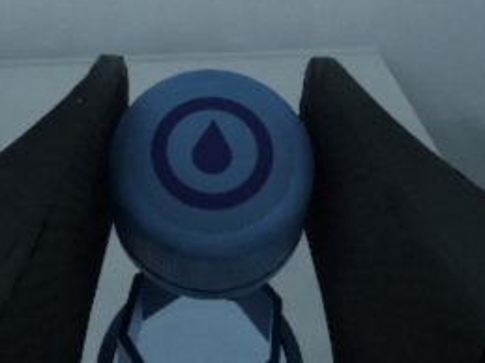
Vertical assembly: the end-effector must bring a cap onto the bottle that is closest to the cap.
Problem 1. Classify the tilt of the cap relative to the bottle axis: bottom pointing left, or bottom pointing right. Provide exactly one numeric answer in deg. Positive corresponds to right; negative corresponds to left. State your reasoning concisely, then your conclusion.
Bottom at [209, 193]
10 mm back along its center line: [211, 161]
If it were straight, that would be at [211, 145]
The difference has a component of 0.9 px right
At about 6.52 px/mm, that's 0.9 / 6.52 = 0.1 mm
Its rear end leans asin(0.1 / 10) = 1° that way, so its bottom points left
So: -1

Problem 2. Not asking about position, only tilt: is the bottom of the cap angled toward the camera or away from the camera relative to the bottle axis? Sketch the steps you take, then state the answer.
If it were straight, the cap would be seen about 43° from end-on
It's seen about 27° from end-on
Its rear end leans 43 - 27 = 16° toward the camera, so its bottom points away from the camera
So: away

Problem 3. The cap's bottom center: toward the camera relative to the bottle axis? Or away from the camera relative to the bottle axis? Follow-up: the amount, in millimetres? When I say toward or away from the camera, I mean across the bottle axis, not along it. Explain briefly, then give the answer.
Bottom at [209, 193], bottle at [201, 316]
Gap along the axis ≈ 11.8 mm
Pushed straight on, it lands at [206, 245]
Its miss has a component of 70.6 px away from the camera
Scale that way ≈ 5.77 px/mm
Offset = 70.6 / 5.77 = 12.2 mm
So: 12.2 mm away

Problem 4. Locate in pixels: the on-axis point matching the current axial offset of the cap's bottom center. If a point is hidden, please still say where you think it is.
[204, 261]
